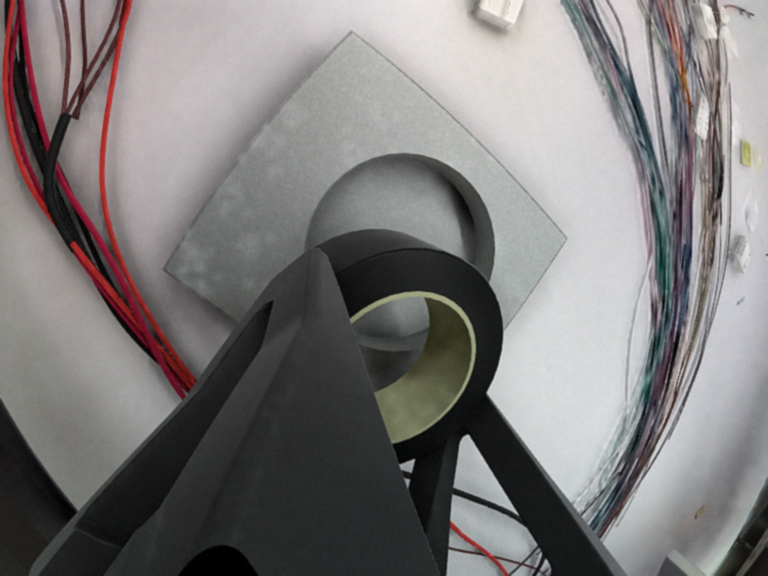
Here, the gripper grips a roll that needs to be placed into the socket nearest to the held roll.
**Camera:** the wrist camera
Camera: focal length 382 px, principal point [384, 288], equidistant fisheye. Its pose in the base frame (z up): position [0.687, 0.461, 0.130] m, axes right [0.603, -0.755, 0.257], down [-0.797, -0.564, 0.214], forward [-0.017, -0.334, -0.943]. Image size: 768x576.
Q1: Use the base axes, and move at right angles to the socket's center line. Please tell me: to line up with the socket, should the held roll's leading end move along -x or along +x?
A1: +x
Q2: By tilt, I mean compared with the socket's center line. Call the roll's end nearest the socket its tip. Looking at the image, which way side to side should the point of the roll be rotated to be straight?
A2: Right
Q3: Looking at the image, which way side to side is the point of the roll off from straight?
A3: Left
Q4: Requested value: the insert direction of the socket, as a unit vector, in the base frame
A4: [0.00, 0.00, -1.00]
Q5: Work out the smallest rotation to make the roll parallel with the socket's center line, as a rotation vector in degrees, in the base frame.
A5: [-11, 0, 0]
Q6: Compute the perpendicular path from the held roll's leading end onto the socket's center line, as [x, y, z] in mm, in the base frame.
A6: [24.5, -0.3, 0.0]
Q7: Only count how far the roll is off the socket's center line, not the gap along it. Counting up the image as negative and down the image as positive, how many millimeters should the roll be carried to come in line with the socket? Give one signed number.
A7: -18.9 mm
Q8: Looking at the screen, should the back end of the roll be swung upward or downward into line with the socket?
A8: upward
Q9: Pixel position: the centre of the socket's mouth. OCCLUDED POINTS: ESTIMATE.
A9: [407, 255]
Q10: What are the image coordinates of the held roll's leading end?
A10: [367, 336]
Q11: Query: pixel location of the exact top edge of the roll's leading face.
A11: [371, 228]
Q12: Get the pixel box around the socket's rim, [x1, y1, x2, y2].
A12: [304, 152, 495, 350]
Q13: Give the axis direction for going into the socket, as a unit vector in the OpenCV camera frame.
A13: [-0.26, -0.21, 0.94]
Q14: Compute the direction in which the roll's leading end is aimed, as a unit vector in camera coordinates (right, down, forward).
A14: [-0.40, -0.32, 0.86]
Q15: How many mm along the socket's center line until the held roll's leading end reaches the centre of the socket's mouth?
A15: 14.8 mm
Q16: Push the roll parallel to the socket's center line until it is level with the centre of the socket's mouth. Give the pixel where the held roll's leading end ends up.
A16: [356, 320]
